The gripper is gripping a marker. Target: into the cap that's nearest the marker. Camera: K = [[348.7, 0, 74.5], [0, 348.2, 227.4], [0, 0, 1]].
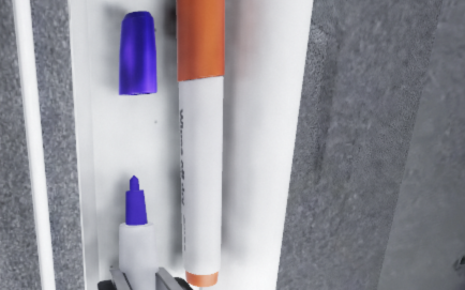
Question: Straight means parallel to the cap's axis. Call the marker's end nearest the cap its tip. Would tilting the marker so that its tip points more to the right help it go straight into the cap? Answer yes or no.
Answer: yes
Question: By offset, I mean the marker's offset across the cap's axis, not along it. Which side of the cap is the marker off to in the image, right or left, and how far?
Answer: Left, 1.8 mm
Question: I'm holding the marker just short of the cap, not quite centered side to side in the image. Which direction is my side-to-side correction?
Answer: Rightward.
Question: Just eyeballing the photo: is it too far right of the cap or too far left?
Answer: It's too far left.
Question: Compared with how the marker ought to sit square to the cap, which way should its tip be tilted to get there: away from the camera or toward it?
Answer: Toward it
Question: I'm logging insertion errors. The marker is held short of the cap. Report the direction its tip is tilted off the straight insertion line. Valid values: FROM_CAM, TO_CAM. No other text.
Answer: FROM_CAM
